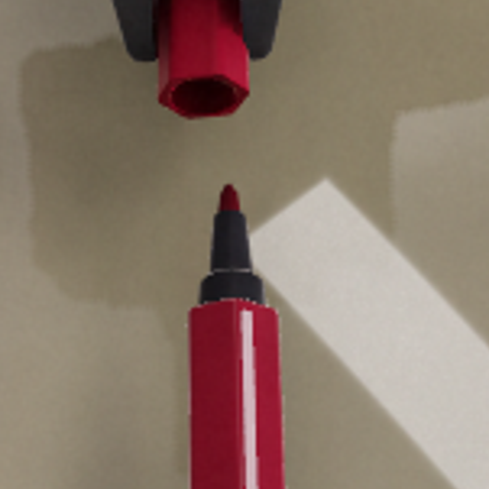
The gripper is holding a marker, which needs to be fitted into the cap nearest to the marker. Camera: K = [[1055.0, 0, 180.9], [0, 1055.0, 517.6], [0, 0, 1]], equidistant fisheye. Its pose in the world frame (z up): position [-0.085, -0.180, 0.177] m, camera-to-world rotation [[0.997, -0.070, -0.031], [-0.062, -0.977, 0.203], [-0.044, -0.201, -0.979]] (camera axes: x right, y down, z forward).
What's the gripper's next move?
Swing the marker's back end 3° farther from the camera, pivoting on its leading end. Move the marker 3 mm left and 2 mm farther from the camera. Then push it straight in.

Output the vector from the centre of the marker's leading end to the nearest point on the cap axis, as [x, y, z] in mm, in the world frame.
[-2.8, 0.2, -2.2]

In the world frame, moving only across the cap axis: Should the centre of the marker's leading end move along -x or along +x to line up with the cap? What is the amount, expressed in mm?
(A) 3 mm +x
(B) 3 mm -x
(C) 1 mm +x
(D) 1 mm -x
B

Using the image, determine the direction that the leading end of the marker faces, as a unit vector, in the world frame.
[0.05, 1.00, -0.03]

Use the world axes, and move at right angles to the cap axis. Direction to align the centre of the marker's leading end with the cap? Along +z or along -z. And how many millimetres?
-z, 2 mm
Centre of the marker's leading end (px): [228, 183]
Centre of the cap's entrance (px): [203, 97]
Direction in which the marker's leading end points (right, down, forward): [-0.01, -0.97, 0.23]
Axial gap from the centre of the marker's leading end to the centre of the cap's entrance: 14 mm
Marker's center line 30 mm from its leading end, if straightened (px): [233, 428]
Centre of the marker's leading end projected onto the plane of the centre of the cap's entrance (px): [226, 87]
